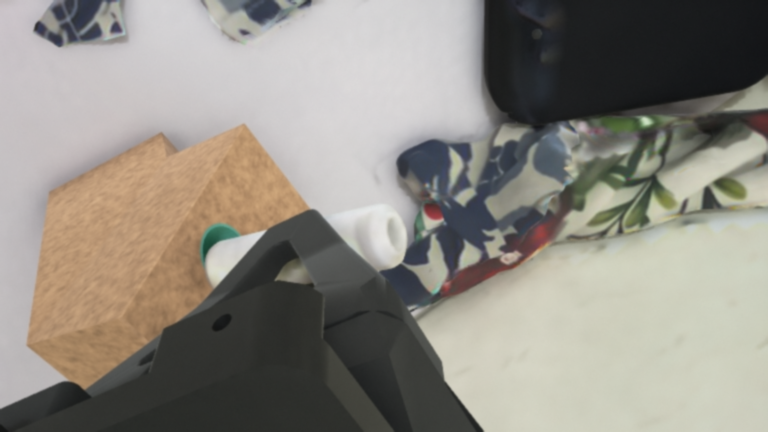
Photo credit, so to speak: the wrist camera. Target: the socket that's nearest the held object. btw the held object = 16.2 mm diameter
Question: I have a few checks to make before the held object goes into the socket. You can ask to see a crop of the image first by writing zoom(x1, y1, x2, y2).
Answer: zoom(160, 110, 450, 400)
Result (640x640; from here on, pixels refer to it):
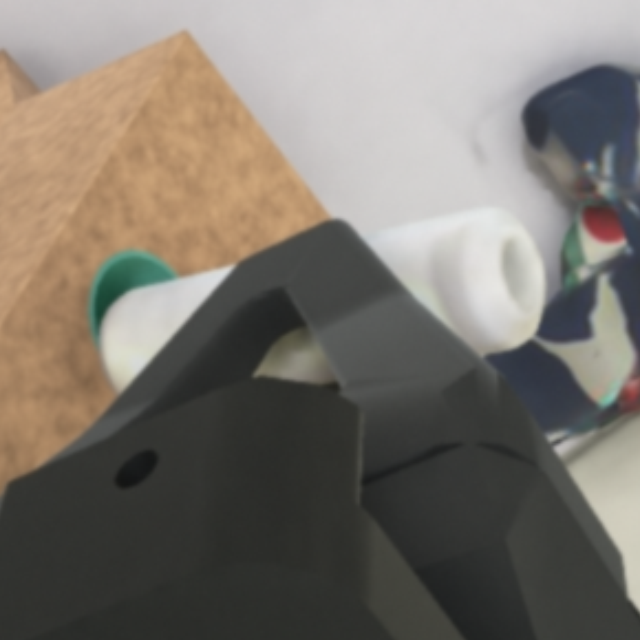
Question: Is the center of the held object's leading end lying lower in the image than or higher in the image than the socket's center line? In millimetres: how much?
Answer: lower, 3 mm
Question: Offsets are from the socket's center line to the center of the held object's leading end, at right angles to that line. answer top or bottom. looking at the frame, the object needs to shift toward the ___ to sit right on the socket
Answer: top
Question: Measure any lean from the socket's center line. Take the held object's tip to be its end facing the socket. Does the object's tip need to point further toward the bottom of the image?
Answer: Yes
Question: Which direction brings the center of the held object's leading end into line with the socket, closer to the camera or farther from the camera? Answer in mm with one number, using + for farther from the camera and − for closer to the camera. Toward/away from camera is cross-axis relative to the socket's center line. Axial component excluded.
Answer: 8
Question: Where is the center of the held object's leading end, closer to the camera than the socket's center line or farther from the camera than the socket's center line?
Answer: closer
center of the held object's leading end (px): [132, 354]
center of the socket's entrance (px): [147, 325]
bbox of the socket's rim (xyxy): [94, 256, 196, 395]
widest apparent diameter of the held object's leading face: 113 px
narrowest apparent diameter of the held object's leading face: 79 px
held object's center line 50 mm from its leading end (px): [460, 285]
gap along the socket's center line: 3 mm
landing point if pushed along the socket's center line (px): [115, 359]
